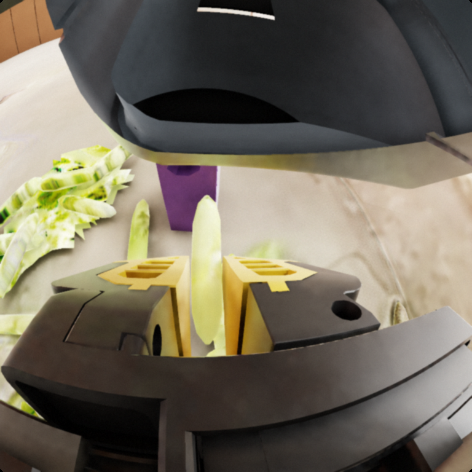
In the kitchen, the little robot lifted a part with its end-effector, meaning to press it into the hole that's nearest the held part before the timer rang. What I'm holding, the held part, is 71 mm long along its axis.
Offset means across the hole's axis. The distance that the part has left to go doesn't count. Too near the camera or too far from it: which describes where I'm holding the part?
Too far from it.
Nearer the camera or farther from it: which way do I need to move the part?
Nearer the camera.
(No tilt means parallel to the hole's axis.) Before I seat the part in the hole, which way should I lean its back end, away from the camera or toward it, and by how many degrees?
Toward the camera, by 13.4 degrees.
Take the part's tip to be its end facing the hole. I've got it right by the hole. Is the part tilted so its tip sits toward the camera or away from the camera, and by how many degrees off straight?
Tip toward the camera, 13.4°
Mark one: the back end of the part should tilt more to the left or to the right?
left
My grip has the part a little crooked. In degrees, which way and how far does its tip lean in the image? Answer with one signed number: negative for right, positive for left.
7.0°
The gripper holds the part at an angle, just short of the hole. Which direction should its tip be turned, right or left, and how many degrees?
Right, 7.0 degrees
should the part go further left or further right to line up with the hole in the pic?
further left
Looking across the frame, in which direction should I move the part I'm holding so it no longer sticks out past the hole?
To the left.
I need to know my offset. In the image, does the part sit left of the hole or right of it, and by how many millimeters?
Right of it, 14 mm
